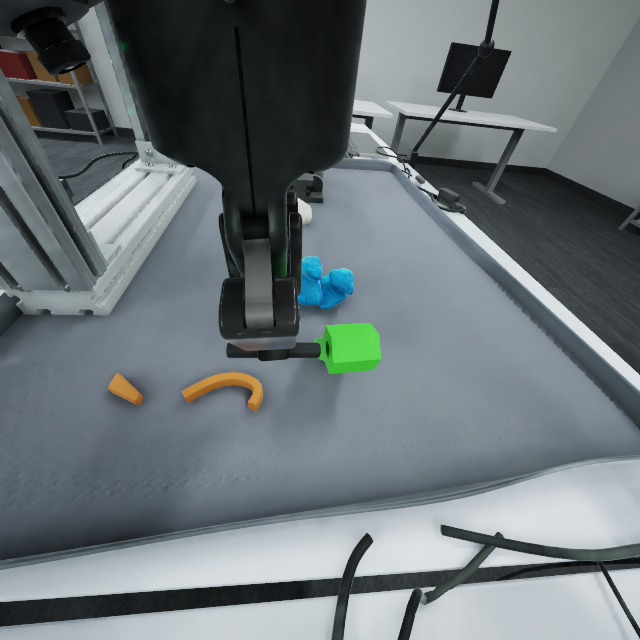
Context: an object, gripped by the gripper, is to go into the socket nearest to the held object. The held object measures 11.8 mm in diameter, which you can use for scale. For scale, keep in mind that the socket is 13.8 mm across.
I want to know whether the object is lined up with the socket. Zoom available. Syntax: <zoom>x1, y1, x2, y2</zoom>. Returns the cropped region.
<zoom>260, 300, 360, 400</zoom>
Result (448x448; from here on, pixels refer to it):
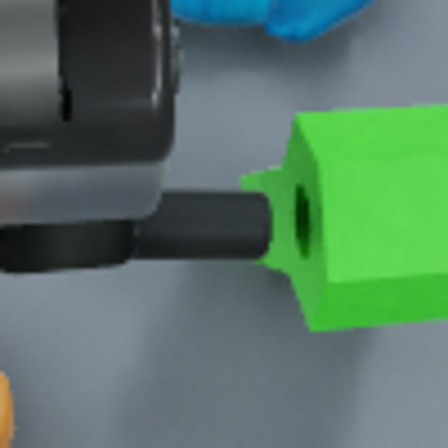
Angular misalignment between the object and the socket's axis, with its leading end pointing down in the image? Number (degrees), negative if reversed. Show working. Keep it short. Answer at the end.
Leading end at [267, 224]
10 mm back along its center line: [210, 224]
If it were straight, that would be at [210, 229]
The difference has a component of 4.4 px up in the image
At about 5.93 px/mm, that's 4.4 / 5.93 = 0.7 mm
Its back end leans asin(0.7 / 10) = 4° that way, so its leading end points down in the image
Answer: +4
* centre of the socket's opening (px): [302, 221]
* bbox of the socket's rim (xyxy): [293, 182, 311, 261]
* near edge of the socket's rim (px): [310, 221]
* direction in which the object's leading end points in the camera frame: [0.98, 0.03, 0.20]
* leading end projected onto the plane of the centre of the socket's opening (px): [307, 222]
